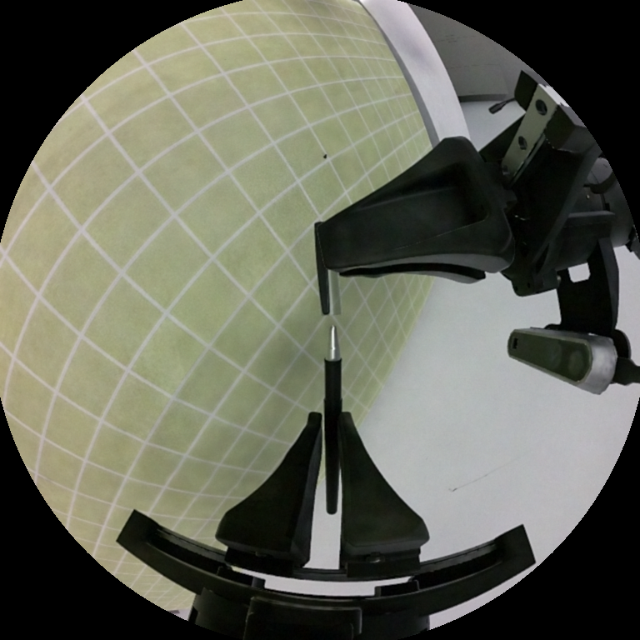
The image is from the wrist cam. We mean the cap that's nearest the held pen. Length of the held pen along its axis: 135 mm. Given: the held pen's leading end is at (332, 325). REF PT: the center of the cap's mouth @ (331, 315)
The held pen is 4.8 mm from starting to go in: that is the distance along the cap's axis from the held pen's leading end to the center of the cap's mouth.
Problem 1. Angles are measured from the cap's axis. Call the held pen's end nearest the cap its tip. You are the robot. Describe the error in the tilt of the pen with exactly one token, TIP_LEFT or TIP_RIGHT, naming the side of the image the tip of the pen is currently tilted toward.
TIP_RIGHT
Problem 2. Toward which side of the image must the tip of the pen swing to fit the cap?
Left
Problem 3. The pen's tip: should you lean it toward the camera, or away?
away
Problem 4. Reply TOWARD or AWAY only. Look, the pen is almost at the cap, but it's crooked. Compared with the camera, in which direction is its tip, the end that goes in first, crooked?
TOWARD
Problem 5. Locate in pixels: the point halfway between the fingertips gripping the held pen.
(331, 423)
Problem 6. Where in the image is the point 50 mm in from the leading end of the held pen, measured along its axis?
(332, 421)
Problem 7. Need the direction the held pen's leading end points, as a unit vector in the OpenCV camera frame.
[-0.02, -0.99, -0.14]
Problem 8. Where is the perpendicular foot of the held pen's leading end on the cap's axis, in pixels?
(332, 326)
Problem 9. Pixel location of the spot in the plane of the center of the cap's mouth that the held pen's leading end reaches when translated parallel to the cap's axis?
(331, 315)
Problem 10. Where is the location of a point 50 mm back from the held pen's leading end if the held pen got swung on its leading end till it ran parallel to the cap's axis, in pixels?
(339, 428)
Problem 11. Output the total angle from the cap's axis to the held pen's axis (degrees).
9.4 degrees
